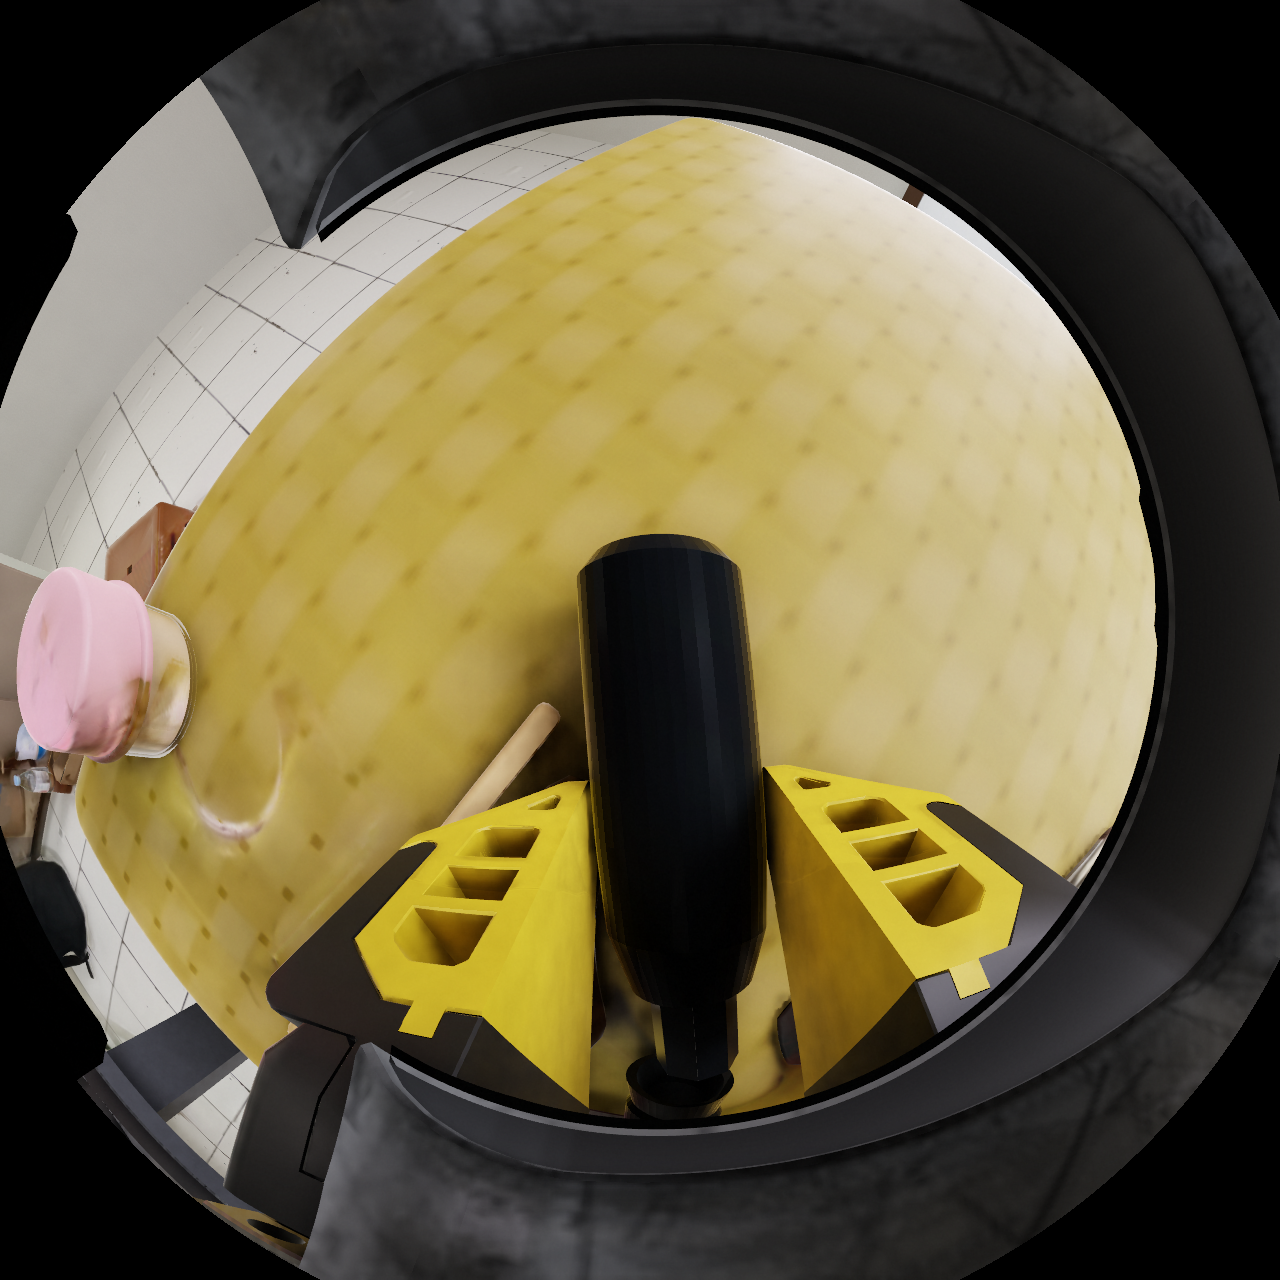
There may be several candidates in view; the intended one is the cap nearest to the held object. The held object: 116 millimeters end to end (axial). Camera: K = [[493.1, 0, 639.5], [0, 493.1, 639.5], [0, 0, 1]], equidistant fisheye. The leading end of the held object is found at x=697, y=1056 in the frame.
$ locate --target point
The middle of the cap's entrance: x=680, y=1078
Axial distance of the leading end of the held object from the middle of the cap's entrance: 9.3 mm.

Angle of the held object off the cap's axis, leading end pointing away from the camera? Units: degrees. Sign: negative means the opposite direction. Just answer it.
+3
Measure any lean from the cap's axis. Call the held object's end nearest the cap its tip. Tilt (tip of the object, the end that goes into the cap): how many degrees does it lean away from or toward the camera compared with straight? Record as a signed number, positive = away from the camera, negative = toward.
3°
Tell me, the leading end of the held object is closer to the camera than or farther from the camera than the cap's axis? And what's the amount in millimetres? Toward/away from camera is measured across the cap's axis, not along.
1.7 mm closer
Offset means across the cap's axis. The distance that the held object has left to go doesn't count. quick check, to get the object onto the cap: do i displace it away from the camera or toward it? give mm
away from the camera, 1.7 mm
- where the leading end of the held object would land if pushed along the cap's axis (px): x=691, y=1083
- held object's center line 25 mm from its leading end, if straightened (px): x=714, y=972
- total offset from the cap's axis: 3.4 mm
